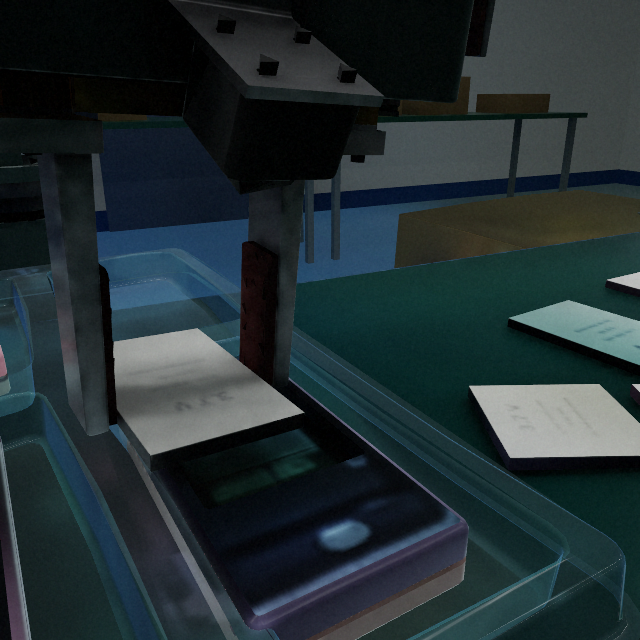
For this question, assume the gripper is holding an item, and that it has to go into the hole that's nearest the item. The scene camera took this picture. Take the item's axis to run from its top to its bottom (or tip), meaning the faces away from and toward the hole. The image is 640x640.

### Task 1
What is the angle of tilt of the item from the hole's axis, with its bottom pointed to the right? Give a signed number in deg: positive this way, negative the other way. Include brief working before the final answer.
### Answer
Bottom at (179, 392)
10 mm back along its center line: (179, 360)
If it were straight, that would be at (176, 360)
The difference has a component of 2.8 px to the right
At about 3.65 px/mm, that's 2.8 / 3.65 = 0.8 mm
Its top leans asin(0.8 / 10) = 5° that way, so its bottom points to the left
Answer: -5
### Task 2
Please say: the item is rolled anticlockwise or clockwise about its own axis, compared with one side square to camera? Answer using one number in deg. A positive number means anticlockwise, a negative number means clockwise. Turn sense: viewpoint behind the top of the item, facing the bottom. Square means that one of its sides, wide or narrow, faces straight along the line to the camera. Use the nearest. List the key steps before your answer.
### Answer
Across its bottom, its midline runs from (105, 408) to (243, 377)
Square to the camera, that would run from (102, 394) to (251, 389)
So it's rolled about 23° anticlockwise
Answer: 23
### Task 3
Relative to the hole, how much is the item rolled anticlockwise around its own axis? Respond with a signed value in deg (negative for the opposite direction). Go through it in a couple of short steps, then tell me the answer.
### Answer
Across its bottom, its midline runs from (105, 408) to (243, 377)
Matched to the hole, that would run from (104, 405) to (245, 379)
So it's rolled about 4° anticlockwise
Answer: 4
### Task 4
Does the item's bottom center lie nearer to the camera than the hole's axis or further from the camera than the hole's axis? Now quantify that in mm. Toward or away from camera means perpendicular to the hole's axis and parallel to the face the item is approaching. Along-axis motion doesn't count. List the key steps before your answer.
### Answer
Bottom at (179, 392), hole at (235, 417)
Gap along the axis ≈ 6.0 mm
Pushed straight in, it lands at (181, 410)
Its miss has a component of 12.8 px further from the camera
Scale that way ≈ 1.71 px/mm
Offset = 12.8 / 1.71 = 7.5 mm
Answer: further, 7.5 mm
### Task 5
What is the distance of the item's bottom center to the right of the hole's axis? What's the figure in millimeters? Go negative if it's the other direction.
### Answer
-15.1
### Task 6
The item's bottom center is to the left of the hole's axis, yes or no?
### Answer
yes
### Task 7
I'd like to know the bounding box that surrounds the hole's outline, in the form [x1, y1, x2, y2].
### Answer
[126, 357, 368, 512]
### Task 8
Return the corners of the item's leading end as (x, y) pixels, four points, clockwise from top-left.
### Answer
(73, 361), (197, 340), (303, 427), (150, 472)
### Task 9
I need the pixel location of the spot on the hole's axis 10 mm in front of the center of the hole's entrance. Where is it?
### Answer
(233, 386)
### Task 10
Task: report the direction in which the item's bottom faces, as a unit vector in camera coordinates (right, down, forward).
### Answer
[-0.07, 0.94, 0.34]
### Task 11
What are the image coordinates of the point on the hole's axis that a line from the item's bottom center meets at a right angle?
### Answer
(234, 398)
